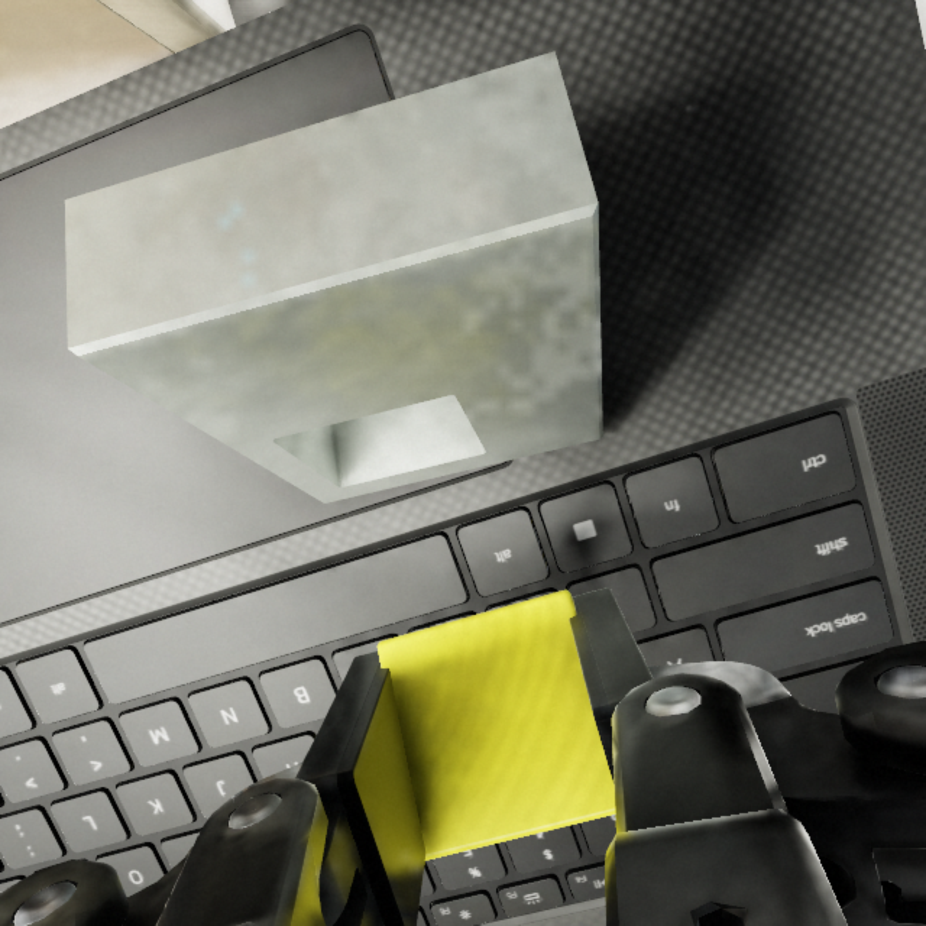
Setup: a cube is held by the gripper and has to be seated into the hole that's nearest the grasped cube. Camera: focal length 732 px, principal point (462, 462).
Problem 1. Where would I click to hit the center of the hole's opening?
(389, 447)
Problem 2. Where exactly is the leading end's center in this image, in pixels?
(488, 627)
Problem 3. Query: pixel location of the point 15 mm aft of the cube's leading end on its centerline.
(512, 722)
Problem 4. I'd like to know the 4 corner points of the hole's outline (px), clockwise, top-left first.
(270, 439), (454, 394), (486, 453), (339, 487)
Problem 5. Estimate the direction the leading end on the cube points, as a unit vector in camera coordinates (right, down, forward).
[-0.23, -0.90, 0.36]
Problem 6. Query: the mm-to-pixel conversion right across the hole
5.7
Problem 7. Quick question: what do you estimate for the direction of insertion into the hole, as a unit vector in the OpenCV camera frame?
[-0.18, -0.94, 0.30]
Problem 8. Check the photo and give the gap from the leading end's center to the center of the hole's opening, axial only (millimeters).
33.5
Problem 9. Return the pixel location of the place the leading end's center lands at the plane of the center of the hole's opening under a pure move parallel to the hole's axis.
(452, 436)
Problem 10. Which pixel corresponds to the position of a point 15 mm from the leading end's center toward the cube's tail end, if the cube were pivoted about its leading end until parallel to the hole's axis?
(506, 723)
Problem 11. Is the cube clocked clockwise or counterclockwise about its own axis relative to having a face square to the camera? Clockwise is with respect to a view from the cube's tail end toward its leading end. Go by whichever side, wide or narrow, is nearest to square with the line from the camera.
Counterclockwise
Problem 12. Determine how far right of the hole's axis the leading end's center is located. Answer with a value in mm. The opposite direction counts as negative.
11.1
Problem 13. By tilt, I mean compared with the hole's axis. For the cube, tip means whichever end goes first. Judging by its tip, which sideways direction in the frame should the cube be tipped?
Right
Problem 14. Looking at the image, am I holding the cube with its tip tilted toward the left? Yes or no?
Yes
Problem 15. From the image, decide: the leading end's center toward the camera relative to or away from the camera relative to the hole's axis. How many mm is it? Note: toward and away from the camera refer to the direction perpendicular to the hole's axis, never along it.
0.2 mm toward
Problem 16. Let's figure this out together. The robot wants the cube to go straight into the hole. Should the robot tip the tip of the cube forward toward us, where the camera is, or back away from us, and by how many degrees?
Forward toward us, 4 degrees.
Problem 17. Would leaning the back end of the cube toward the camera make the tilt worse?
Yes
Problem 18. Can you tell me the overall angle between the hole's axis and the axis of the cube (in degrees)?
5
